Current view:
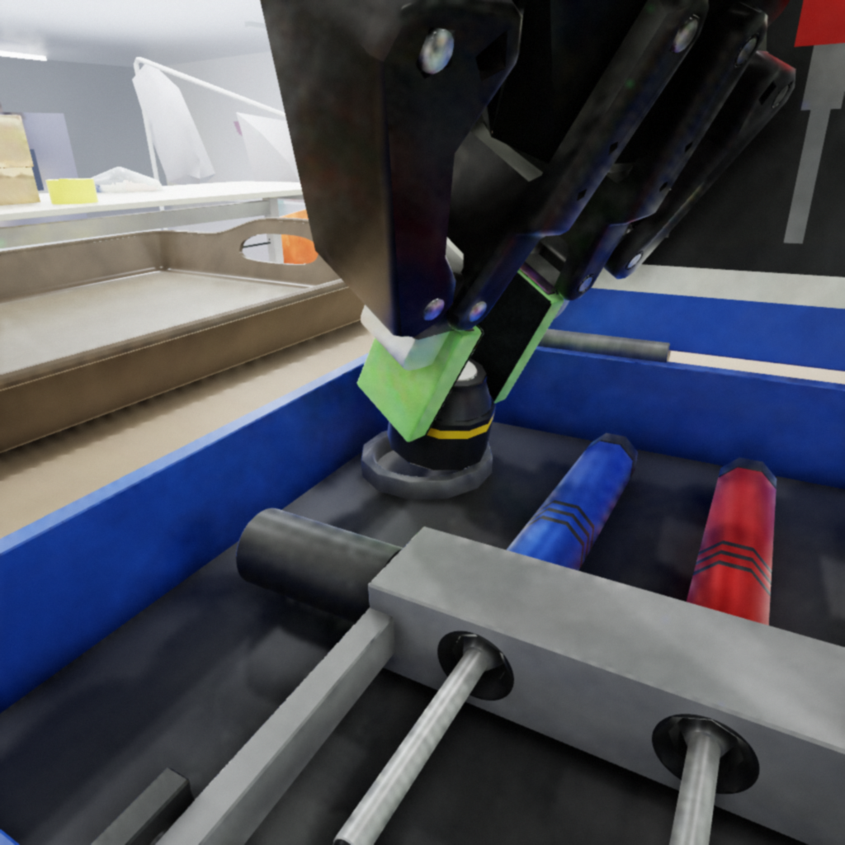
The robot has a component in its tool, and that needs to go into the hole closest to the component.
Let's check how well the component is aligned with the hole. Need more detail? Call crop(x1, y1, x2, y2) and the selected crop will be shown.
crop(280, 280, 540, 540)
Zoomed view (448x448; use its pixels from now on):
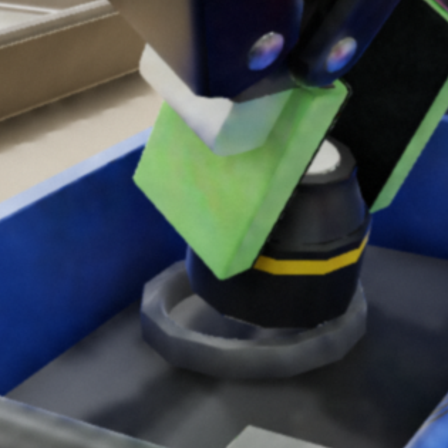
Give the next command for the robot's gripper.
Tilt the component's top 9° left and 8° away from the camera, pivoting on its lower end. Shift the component 3.0 mm left and 3.1 mm away from the camera. Then slide it straight in.
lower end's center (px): (270, 281)
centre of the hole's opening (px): (252, 293)
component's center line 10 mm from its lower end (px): (278, 231)
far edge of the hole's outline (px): (252, 254)
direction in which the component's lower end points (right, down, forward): [-0.13, 0.84, 0.53]
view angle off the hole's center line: 63°
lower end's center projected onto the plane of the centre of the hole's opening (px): (270, 301)
